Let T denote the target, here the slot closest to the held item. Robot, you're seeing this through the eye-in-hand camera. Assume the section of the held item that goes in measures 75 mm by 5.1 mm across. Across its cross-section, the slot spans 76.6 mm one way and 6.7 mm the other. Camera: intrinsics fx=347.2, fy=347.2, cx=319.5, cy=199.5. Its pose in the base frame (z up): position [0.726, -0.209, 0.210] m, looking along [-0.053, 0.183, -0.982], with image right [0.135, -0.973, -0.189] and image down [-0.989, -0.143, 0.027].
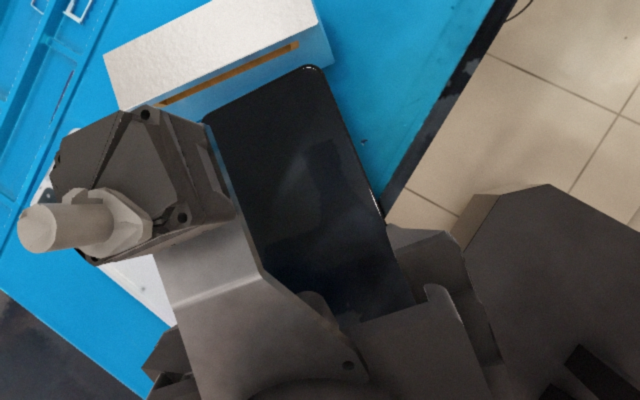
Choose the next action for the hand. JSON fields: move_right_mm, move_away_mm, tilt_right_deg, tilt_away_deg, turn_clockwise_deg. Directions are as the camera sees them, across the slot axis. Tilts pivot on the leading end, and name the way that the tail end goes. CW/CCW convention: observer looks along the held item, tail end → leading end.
{"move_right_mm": -13.0, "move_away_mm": -5.8, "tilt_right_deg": -5, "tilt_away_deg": -6, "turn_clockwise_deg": 1}
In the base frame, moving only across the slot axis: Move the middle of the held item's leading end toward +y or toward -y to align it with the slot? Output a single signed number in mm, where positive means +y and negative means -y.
10
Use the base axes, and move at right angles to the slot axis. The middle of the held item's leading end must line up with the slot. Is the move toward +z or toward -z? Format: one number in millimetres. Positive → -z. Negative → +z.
-9
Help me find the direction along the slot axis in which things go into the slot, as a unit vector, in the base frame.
[0.89, 0.45, 0.00]
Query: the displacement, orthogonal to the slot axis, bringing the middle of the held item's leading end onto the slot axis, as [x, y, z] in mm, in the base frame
[-4.9, 9.6, 9.4]
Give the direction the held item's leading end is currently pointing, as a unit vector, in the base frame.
[0.86, 0.49, 0.12]
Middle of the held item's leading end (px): (255, 89)
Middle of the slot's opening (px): (224, 76)
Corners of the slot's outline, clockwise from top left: (158, 102), (290, 43), (294, 49), (166, 105)
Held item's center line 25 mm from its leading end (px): (273, 133)
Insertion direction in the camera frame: [-0.32, -0.95, 0.04]
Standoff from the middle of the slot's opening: 9 mm
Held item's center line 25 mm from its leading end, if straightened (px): (270, 134)
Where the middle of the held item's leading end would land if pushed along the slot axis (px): (250, 74)
